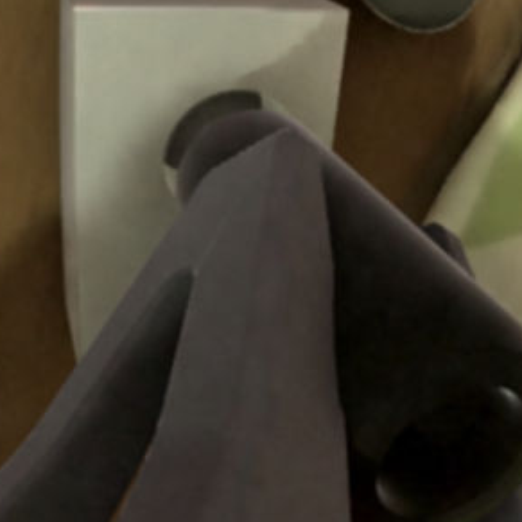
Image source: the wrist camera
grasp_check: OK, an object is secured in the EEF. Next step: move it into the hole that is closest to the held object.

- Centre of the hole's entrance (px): [232, 156]
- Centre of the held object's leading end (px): [247, 178]
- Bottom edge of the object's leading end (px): [249, 245]
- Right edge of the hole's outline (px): [299, 147]
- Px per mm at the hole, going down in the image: 6.0
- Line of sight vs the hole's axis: 29°
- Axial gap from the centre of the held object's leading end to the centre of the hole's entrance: 16.3 mm
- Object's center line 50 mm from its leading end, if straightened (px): [444, 444]
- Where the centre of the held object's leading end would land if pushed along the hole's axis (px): [214, 133]
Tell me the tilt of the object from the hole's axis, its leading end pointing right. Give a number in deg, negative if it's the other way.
+2
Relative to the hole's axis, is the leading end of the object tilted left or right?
Right
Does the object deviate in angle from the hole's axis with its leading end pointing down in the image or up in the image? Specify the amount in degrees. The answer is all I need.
Down, 4°
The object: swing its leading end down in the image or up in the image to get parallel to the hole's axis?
Up
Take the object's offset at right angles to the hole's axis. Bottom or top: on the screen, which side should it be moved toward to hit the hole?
bottom
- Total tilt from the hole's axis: 4°
